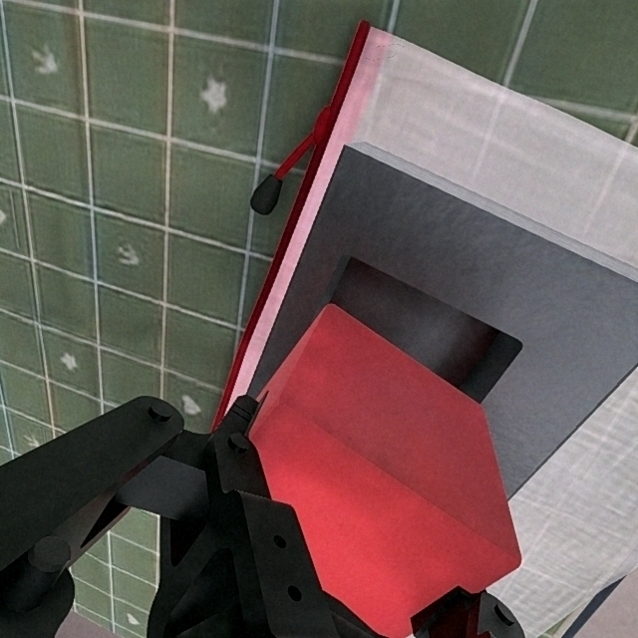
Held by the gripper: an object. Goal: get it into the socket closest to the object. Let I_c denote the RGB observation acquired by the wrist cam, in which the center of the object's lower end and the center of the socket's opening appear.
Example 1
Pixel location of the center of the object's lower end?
[355, 411]
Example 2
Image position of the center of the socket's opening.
[389, 369]
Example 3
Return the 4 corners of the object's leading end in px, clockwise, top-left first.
[329, 299], [484, 406], [376, 503], [243, 416]
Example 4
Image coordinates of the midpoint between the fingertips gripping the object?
[342, 473]
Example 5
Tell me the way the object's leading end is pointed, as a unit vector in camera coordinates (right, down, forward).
[0.20, -0.40, 0.90]
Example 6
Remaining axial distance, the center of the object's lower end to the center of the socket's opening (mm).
17 mm
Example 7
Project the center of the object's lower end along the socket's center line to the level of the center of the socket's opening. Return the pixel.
[363, 389]
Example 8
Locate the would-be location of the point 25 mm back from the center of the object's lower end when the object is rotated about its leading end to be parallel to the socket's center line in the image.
[340, 451]
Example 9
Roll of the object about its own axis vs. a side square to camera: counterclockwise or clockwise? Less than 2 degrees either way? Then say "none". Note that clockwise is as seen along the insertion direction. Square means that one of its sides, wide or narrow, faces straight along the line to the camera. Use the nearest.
clockwise
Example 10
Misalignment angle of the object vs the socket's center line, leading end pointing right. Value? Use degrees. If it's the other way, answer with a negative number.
-5
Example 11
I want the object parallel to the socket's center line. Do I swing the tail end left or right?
left
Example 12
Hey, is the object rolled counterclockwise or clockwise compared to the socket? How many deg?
11 degrees clockwise
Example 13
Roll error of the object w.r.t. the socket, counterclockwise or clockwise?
clockwise
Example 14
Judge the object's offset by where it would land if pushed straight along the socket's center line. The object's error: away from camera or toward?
Away from the camera.
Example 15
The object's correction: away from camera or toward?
Toward the camera.
